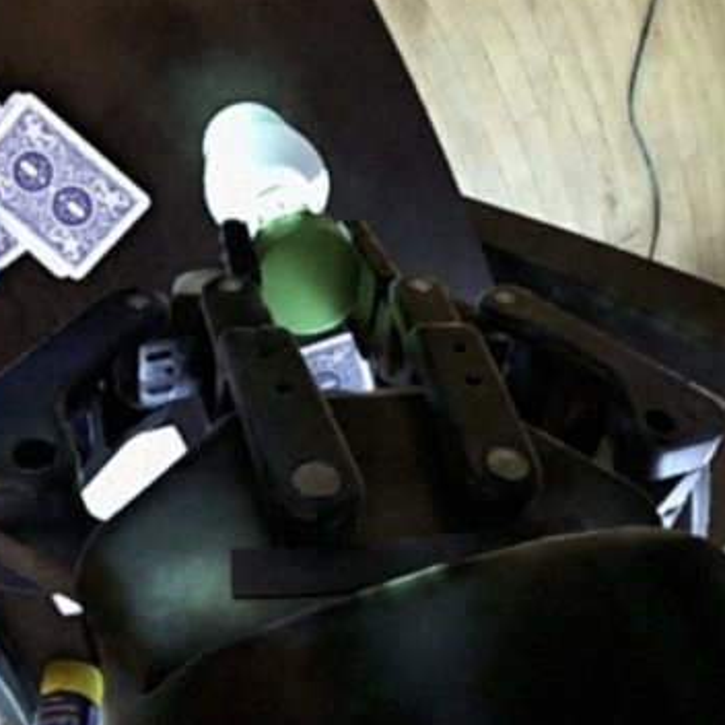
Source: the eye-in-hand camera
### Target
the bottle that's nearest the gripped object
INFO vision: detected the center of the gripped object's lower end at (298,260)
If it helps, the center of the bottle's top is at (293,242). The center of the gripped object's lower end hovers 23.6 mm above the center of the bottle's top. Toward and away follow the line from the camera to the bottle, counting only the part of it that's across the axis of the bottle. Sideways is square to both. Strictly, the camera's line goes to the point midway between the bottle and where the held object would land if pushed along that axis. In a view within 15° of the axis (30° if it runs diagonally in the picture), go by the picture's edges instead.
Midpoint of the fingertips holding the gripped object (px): (291,252)
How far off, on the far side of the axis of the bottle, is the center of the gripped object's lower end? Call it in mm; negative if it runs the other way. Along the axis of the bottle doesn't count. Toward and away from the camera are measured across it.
-4.2
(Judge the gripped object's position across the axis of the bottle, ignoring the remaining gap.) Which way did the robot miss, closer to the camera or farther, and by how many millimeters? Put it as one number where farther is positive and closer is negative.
-4.2 mm
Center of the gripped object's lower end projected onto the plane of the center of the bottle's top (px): (285,231)
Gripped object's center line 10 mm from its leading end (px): (304,275)
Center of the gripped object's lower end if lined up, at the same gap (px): (306,273)
